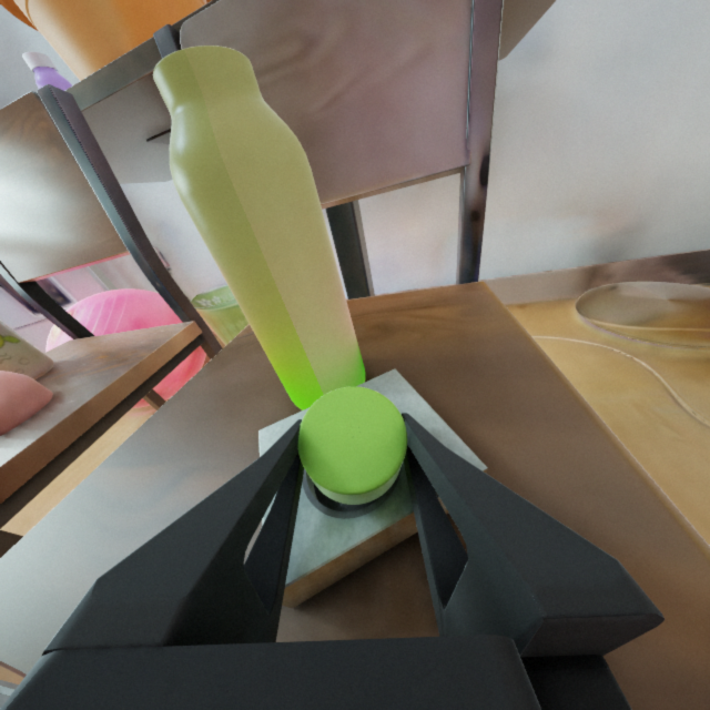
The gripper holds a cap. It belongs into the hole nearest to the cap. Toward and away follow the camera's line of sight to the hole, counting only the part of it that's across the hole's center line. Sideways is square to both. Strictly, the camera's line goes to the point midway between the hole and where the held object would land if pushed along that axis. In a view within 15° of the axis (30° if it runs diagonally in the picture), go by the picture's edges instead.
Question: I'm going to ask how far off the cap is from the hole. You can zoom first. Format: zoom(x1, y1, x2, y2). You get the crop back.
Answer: zoom(250, 350, 460, 560)
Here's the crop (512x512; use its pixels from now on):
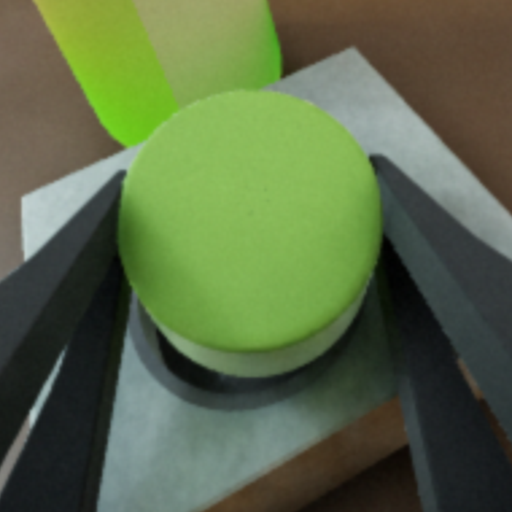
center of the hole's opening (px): (244, 265)
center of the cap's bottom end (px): (253, 242)
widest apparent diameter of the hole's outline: 235 px
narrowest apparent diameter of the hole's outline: 206 px
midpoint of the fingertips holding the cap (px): (250, 185)
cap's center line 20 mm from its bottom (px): (249, 202)
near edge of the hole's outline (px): (291, 378)
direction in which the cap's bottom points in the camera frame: [0.04, 0.67, 0.74]
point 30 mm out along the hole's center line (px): (208, 184)
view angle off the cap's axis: 20 deg
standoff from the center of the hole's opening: 9.2 mm
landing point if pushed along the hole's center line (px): (262, 264)
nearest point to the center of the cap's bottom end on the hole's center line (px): (234, 243)

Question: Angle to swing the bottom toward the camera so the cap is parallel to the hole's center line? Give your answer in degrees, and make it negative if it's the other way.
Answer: 14

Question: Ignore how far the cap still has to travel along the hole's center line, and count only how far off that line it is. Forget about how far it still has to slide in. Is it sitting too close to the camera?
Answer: Yes

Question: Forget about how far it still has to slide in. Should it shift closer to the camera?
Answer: No
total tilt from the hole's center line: 15 deg
